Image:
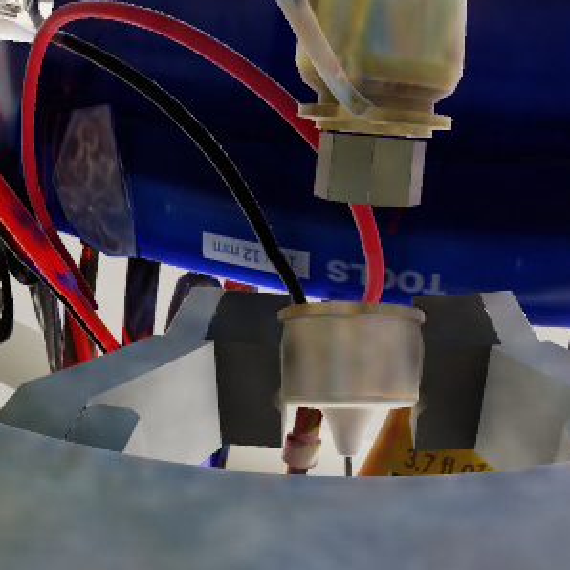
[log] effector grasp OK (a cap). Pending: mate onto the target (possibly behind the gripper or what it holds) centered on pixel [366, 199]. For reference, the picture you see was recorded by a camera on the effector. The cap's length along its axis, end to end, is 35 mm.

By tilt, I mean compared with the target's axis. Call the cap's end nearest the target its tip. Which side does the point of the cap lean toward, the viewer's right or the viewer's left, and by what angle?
The viewer's left, 5.0°
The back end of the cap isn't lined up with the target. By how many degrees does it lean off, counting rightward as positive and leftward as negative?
+5.0°
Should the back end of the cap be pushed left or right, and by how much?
Left, 5.0°
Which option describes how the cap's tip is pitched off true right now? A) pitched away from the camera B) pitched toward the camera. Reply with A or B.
A
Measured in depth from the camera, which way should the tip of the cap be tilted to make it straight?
Toward the camera
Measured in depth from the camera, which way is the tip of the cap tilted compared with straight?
Away from the camera
